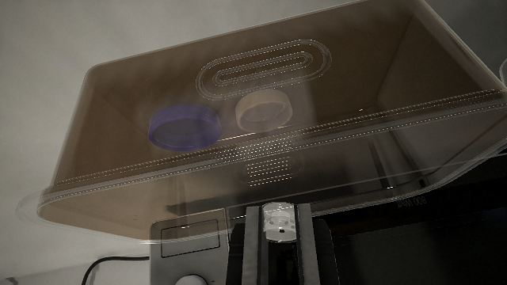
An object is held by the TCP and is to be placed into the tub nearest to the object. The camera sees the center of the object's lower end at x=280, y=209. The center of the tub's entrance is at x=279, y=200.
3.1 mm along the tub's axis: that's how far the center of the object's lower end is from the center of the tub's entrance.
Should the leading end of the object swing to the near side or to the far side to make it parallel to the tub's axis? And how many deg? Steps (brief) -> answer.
If it were straight, the object would be seen about 78° from end-on
It's seen about 66° from end-on
Its back end leans 78 - 66 = 12° to the near side, so its leading end points to the far side
Answer: Near side, 12°

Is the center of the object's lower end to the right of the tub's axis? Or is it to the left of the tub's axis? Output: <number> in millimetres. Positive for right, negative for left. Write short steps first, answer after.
Leading end at x=280, y=209, tub at x=279, y=200
Gap along the axis ≈ 3.1 mm
Pushed straight in, it lands at x=279, y=202
Its miss has a component of 0.6 px left
Scale that way ≈ 2.26 px/mm
Offset = 0.6 / 2.26 = 0.3 mm
Answer: -0.3

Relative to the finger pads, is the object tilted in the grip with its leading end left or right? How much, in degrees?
Right, 3°

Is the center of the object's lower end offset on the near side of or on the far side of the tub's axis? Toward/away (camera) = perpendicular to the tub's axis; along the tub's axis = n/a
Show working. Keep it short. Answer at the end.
Leading end at x=280, y=209, tub at x=279, y=200
Gap along the axis ≈ 3.1 mm
Pushed straight in, it lands at x=279, y=202
Its miss has a component of 2.5 px to the far side
Scale that way ≈ 0.53 px/mm
Offset = 2.5 / 0.53 = 4.7 mm
Answer: Far side

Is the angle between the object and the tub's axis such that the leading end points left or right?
Right

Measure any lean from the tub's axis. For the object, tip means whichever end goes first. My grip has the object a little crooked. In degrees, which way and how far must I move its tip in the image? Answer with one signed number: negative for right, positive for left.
12°

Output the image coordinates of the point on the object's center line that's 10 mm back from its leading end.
x=280, y=231

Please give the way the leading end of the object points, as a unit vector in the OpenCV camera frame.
[0.08, -0.80, 0.60]

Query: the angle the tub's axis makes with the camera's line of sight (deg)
77°

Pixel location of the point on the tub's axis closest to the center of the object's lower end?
x=280, y=207

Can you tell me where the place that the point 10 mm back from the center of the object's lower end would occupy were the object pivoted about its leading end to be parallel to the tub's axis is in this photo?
x=285, y=232
